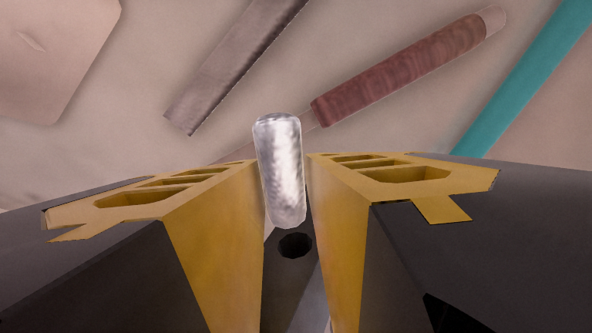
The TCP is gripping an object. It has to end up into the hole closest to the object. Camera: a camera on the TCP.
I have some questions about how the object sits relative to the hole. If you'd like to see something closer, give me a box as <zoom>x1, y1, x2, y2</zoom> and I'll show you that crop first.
<zoom>170, 40, 430, 300</zoom>
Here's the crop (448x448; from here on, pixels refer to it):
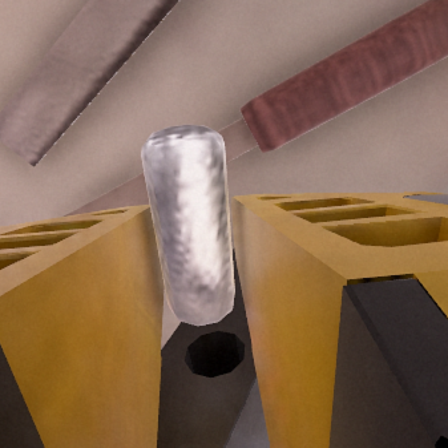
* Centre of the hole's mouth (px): (214,352)
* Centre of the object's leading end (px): (202,307)
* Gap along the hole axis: 18 mm
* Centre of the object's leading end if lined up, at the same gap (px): (201,292)
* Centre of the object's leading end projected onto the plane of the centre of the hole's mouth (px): (216,369)

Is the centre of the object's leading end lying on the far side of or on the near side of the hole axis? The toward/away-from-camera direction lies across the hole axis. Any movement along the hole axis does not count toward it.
Near side

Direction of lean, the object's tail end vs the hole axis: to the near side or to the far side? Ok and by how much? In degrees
4 deg to the near side

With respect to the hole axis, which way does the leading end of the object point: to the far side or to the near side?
Far side
